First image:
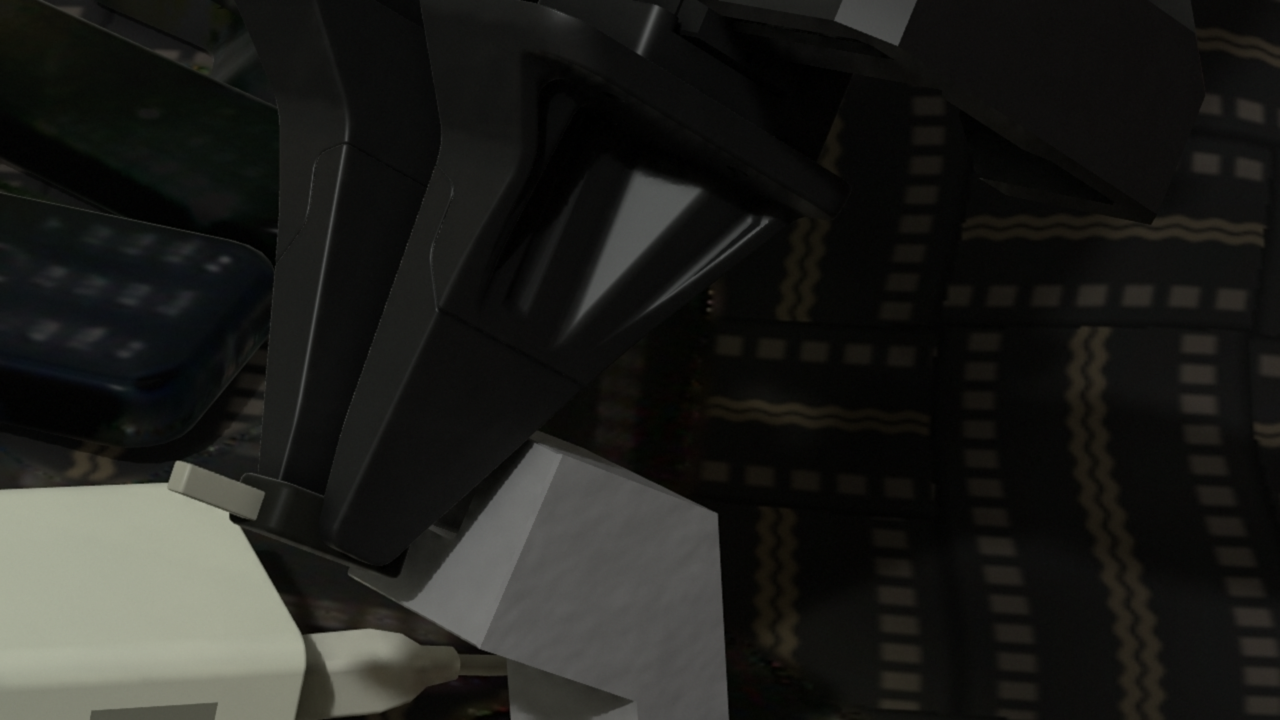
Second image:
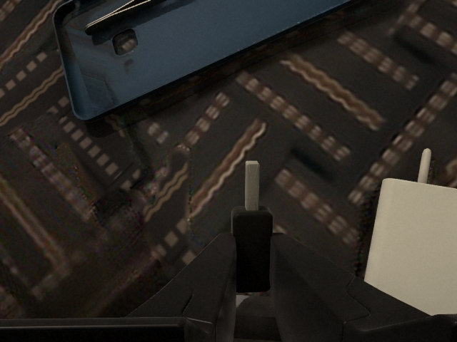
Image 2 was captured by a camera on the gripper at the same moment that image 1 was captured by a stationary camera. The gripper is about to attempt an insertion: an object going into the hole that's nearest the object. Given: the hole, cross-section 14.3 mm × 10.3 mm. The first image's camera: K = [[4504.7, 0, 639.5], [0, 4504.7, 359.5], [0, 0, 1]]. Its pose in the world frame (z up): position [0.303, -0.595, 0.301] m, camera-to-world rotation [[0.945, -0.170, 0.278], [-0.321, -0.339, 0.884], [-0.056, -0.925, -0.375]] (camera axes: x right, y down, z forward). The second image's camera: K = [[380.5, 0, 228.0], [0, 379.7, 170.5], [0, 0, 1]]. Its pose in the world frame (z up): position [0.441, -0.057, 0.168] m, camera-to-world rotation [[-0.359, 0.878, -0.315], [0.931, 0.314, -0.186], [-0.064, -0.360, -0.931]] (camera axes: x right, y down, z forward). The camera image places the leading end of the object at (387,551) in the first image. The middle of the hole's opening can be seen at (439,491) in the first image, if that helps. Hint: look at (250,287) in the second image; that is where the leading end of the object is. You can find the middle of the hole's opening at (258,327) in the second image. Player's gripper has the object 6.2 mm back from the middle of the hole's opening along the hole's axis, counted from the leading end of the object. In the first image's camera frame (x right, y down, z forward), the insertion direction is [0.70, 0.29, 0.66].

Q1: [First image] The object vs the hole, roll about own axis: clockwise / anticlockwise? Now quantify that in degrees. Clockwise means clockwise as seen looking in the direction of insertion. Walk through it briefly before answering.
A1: Across its leading end, its midline runs from (379,575) to (395,526)
Matched to the hole, that would run from (376,575) to (398,527)
So it's rolled about 8° anticlockwise
Final answer: 8 deg anticlockwise

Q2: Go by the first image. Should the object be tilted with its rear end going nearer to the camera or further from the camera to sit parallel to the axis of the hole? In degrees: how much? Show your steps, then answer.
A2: Leading end at (387,551)
30 mm back along its center line: (219,487)
If it were straight, that would be at (216,491)
The difference has a component of 1.0 px nearer to the camera
At about 4.63 px/mm, that's 1.0 / 4.63 = 0.2 mm
Its rear end leans asin(0.2 / 30) = 0° that way
Final answer: 0 deg
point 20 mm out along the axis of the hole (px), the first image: (328,450)
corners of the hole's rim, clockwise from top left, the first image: (424,440), (484,471), (454,542), (394,510)
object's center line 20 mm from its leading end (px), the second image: (251,222)
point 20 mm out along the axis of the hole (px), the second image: (260,258)
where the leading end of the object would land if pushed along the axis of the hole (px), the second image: (250,306)
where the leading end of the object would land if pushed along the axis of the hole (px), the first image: (421,562)
